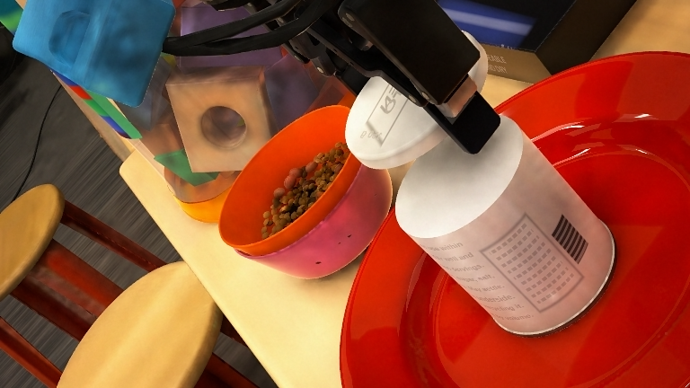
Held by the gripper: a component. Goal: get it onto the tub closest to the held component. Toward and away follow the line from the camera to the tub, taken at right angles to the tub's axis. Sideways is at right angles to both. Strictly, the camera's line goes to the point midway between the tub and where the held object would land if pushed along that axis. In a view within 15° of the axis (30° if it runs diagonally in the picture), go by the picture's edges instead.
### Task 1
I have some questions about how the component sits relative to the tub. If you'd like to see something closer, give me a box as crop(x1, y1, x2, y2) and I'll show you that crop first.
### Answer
crop(330, 0, 690, 360)
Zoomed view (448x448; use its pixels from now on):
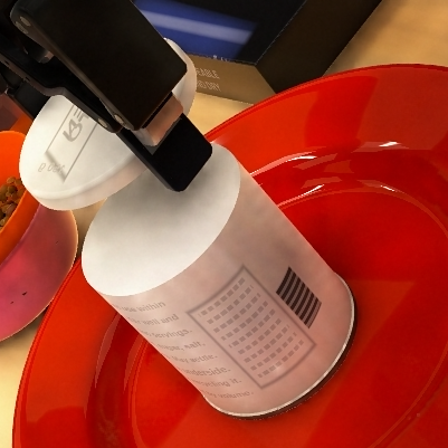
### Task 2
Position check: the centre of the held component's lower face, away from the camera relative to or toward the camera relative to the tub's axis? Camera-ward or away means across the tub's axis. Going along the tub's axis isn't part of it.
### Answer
Away
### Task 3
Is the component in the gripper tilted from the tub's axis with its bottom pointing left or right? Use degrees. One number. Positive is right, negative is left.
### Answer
1
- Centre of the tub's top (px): (157, 216)
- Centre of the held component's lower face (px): (111, 128)
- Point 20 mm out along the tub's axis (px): (126, 184)
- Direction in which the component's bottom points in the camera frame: [0.64, 0.58, 0.50]
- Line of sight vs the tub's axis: 57 degrees
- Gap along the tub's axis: 29.5 mm
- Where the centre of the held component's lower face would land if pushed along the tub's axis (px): (155, 176)
